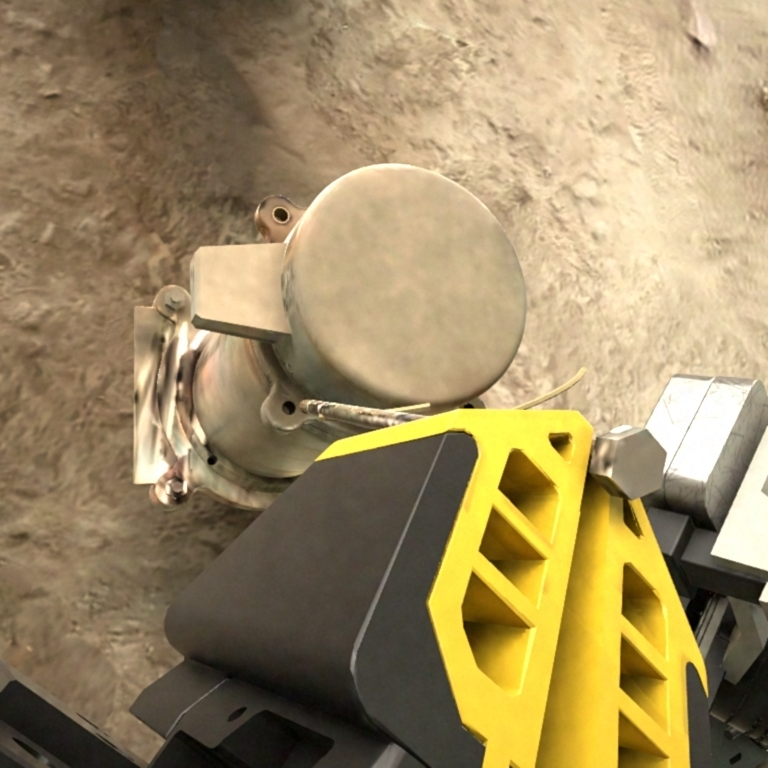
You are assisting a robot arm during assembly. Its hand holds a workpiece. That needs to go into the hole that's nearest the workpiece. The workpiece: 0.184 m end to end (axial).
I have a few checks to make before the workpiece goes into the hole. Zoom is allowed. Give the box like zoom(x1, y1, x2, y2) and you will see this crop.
zoom(250, 370, 350, 470)
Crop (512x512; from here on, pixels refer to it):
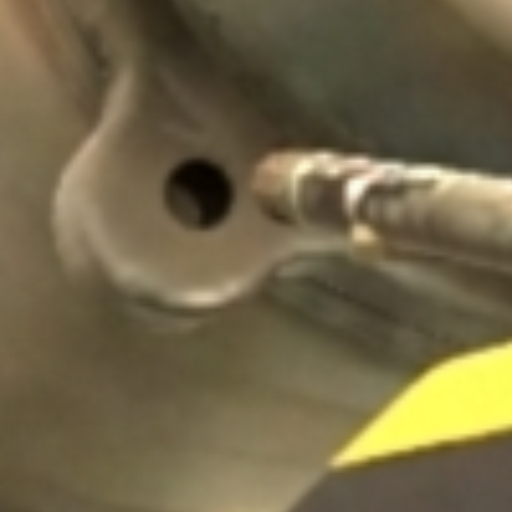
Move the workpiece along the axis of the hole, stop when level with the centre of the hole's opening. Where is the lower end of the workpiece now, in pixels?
(186, 250)
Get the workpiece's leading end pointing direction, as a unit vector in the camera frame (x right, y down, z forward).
[-0.36, -0.02, 0.93]
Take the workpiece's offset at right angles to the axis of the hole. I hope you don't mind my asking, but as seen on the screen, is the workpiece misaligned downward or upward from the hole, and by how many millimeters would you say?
Downward, 4.6 mm
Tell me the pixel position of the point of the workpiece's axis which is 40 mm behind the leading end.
(451, 214)
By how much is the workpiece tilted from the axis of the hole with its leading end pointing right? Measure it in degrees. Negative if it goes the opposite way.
+1
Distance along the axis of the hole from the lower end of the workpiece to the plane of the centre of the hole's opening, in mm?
27.0 mm
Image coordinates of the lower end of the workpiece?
(285, 187)
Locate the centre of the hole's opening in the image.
(198, 194)
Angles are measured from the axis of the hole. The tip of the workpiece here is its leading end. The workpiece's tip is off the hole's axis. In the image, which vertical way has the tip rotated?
Up
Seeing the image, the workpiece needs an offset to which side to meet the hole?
The right
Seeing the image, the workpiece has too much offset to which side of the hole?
The left
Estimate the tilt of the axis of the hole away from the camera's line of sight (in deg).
19 degrees
